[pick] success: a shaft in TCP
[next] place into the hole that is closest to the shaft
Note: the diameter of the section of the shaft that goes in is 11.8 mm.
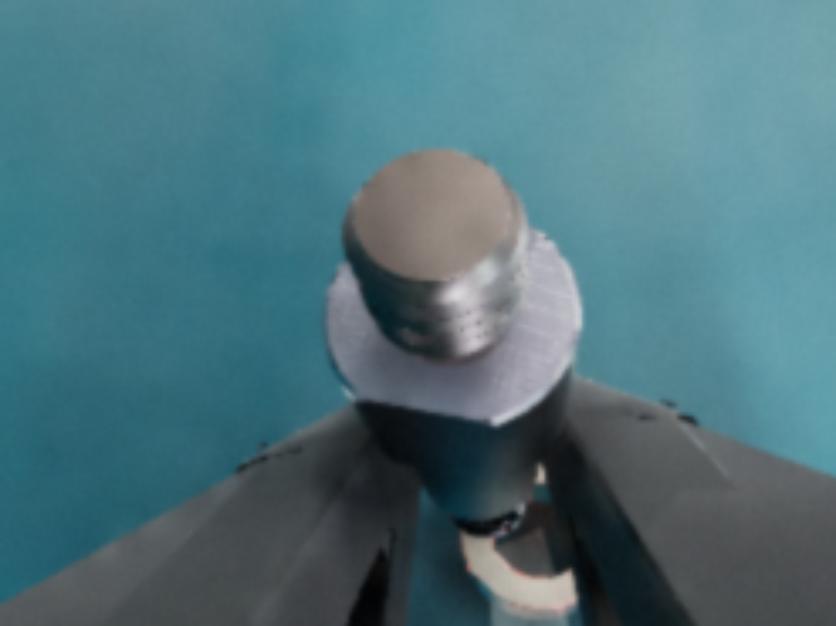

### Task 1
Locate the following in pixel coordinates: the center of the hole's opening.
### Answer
[540, 529]
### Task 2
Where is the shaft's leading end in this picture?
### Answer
[487, 503]
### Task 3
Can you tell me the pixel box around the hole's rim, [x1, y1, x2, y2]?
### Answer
[491, 482, 590, 577]
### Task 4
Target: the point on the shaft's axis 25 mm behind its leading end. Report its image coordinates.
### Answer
[476, 446]
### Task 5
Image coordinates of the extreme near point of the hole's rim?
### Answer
[543, 577]
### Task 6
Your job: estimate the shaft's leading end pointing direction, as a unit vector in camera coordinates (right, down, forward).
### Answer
[0.06, 0.30, 0.95]
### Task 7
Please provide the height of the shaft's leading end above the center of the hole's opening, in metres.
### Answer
0.0080
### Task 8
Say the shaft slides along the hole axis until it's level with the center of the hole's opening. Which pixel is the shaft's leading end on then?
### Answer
[490, 518]
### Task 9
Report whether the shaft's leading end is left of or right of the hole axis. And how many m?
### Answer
0.0078 m left
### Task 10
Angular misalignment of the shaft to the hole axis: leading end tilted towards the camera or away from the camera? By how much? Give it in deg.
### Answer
2.3 deg away
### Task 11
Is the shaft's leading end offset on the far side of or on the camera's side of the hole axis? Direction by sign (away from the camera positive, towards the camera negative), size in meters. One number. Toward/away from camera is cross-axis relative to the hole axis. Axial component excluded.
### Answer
0.0020
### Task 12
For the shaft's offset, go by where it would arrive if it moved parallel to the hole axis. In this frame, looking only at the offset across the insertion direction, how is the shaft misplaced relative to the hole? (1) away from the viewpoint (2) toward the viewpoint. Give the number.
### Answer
1
